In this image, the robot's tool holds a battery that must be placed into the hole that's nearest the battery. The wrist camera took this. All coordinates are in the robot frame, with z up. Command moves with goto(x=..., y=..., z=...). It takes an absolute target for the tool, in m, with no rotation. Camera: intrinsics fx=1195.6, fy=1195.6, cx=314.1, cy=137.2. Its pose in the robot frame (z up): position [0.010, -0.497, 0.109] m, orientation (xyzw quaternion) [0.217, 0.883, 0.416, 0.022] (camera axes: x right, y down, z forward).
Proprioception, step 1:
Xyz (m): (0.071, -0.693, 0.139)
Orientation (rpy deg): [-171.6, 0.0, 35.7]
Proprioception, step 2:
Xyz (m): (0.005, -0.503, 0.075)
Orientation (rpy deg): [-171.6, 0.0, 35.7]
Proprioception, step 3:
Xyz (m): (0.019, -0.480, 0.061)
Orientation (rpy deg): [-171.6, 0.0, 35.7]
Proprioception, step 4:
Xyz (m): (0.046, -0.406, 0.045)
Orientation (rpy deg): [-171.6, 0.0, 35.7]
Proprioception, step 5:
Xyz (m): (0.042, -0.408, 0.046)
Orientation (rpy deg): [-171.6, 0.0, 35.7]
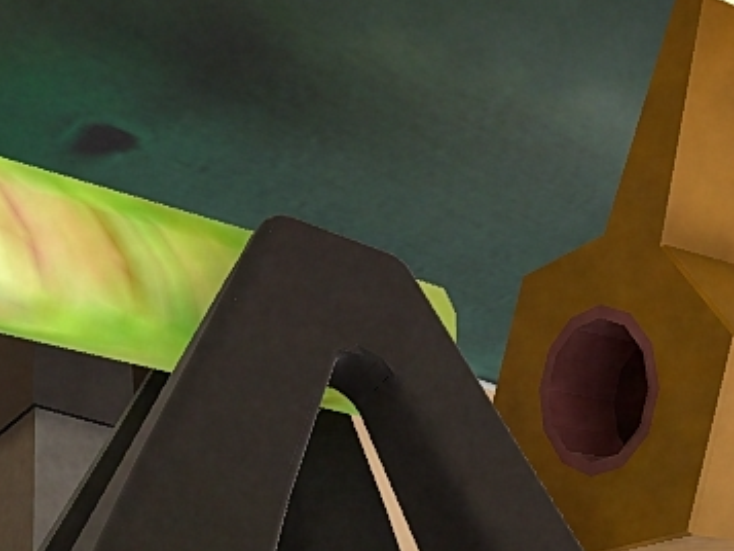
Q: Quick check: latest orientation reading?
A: [-171.6, 0.0, 35.7]
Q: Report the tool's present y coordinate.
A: -0.408
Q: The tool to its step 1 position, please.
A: goto(x=0.071, y=-0.693, z=0.139)
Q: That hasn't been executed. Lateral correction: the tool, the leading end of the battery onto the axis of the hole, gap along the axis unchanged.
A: goto(x=0.044, y=-0.406, z=0.044)
